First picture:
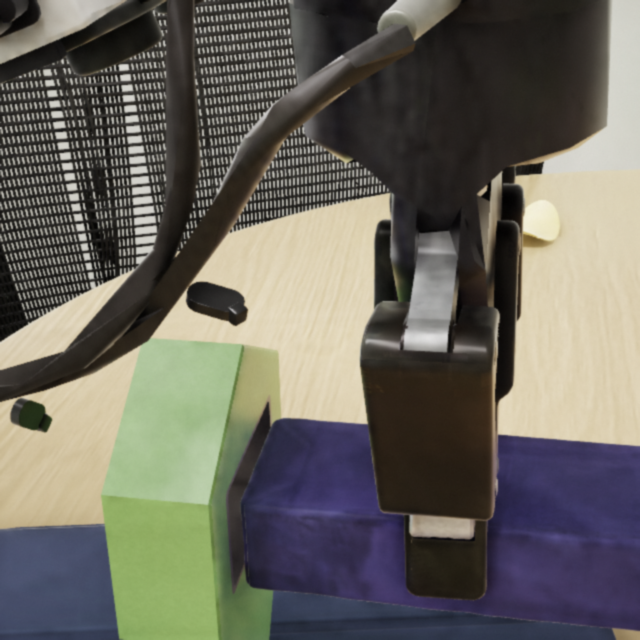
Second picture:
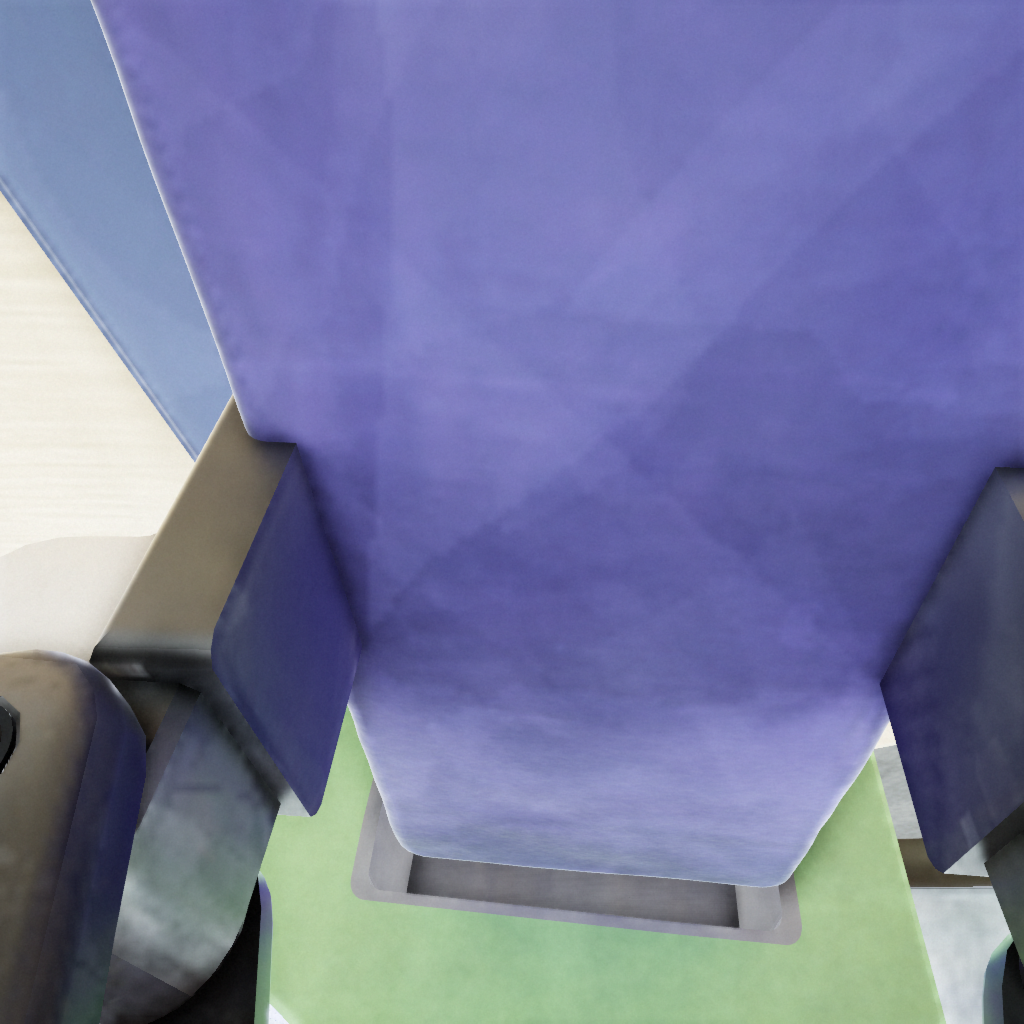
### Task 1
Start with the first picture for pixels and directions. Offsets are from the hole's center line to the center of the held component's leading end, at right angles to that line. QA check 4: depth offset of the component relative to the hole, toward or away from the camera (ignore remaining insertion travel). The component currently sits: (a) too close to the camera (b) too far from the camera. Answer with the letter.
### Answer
a

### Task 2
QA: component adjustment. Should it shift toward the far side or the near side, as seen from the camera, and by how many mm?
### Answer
Far side, 1.0 mm

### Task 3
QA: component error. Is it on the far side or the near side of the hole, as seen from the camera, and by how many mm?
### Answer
Near side, 1.0 mm

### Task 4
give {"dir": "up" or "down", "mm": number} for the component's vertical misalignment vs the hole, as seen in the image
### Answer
{"dir": "down", "mm": 2.5}

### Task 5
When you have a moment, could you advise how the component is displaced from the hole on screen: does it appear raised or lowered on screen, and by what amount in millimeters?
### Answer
Lowered, 2.5 mm

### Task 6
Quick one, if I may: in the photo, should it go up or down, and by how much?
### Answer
Up, 2.5 mm
